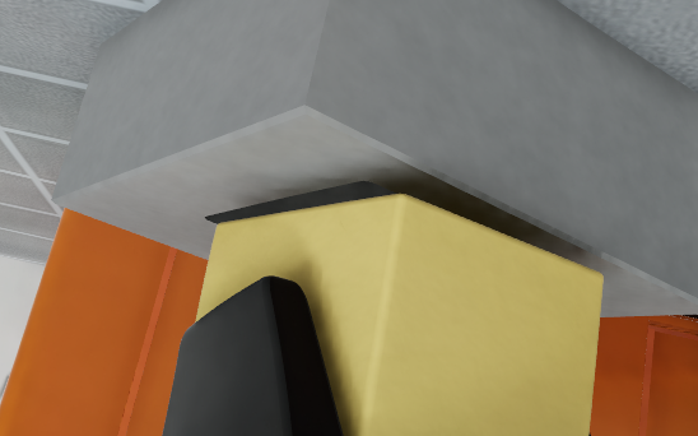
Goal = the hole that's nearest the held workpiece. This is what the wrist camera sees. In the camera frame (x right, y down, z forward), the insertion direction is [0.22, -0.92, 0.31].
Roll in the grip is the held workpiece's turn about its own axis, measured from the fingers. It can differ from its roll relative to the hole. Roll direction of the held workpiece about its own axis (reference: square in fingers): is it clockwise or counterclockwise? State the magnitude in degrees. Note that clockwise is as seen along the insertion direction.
Clockwise, 6.0 degrees
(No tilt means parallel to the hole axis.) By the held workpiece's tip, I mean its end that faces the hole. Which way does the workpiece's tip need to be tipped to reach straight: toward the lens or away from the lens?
Away from the lens, by 2.6°.
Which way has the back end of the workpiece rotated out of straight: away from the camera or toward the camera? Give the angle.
Away from the camera, 2.6°
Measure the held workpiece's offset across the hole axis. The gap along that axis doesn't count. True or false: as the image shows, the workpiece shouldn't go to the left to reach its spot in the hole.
False
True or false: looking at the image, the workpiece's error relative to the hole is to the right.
True
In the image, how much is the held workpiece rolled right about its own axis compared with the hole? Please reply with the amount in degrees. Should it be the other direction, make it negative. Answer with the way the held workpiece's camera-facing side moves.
2.8
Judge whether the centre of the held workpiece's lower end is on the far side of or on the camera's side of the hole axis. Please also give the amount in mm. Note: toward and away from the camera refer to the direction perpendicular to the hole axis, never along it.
Camera's side, 17.9 mm
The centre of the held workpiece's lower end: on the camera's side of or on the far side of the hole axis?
Camera's side
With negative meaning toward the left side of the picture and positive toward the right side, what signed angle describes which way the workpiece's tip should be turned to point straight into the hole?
+2.6°
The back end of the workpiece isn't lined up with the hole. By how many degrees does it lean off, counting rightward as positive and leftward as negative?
+2.6°
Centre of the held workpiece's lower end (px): (402, 246)
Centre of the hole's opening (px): (381, 246)
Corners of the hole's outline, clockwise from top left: (200, 217), (364, 178), (582, 279), (394, 293)
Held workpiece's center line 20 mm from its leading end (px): (379, 408)
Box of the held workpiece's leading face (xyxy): [214, 189, 606, 283]
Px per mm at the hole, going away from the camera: 1.8
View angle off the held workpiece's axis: 76.9 degrees
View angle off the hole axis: 74.5 degrees
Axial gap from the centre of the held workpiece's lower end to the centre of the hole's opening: 4.3 mm
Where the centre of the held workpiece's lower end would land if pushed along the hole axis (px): (408, 213)
